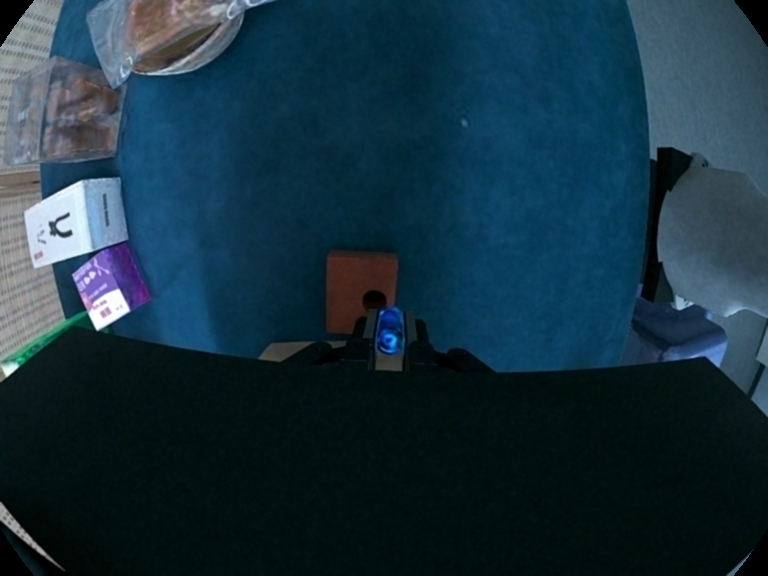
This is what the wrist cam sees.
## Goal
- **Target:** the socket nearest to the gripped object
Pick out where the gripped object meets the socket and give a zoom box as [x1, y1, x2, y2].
[330, 280, 440, 390]
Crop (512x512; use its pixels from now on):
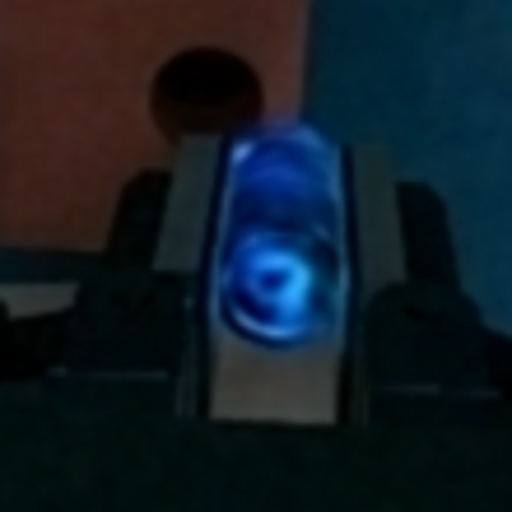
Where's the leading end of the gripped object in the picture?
[284, 177]
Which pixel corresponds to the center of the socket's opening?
[206, 101]
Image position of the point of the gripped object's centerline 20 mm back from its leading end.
[281, 229]
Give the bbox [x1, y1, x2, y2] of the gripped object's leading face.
[223, 120, 344, 233]
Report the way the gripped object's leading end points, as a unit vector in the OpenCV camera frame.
[0.04, -0.25, 0.97]
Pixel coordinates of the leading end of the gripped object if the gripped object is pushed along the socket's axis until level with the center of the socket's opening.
[275, 114]
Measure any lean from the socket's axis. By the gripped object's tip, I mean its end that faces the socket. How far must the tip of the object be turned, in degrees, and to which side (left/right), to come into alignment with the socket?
4 degrees, left
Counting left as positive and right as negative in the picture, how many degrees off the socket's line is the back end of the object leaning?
4°
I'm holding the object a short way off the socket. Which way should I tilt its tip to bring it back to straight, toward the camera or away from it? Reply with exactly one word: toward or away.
toward
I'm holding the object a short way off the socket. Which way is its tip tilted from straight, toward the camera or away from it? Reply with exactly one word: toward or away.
away
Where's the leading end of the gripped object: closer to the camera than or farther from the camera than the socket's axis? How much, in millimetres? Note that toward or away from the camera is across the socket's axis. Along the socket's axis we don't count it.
3 mm farther
